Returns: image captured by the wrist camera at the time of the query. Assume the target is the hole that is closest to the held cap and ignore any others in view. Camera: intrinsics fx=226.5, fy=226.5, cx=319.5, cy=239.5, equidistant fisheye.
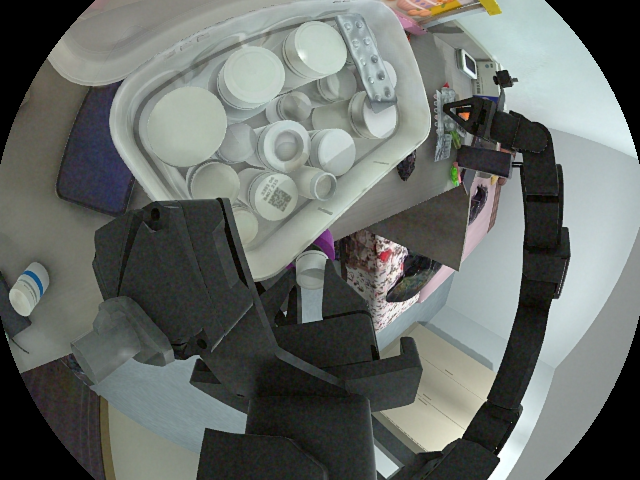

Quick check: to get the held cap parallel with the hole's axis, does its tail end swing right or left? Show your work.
Leading end at (312, 262)
10 mm back along its center line: (313, 271)
If it were straight, that would be at (312, 271)
The difference has a component of 1.0 px right
At about 1.32 px/mm, that's 1.0 / 1.32 = 0.8 mm
Its tail end leans asin(0.8 / 10) = 5° that way, so its leading end points left
Answer: Left

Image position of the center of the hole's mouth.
(306, 257)

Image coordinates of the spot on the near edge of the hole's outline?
(307, 243)

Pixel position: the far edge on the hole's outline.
(306, 269)

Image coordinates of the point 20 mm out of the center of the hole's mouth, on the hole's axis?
(305, 274)

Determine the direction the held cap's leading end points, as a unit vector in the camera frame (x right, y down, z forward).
[-0.07, -0.65, 0.76]

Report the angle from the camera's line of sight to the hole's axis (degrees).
40

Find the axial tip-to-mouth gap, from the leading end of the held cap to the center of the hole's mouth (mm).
6.5

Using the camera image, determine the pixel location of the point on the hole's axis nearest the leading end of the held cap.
(306, 262)

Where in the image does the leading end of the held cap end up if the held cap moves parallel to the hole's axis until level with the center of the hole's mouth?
(312, 257)
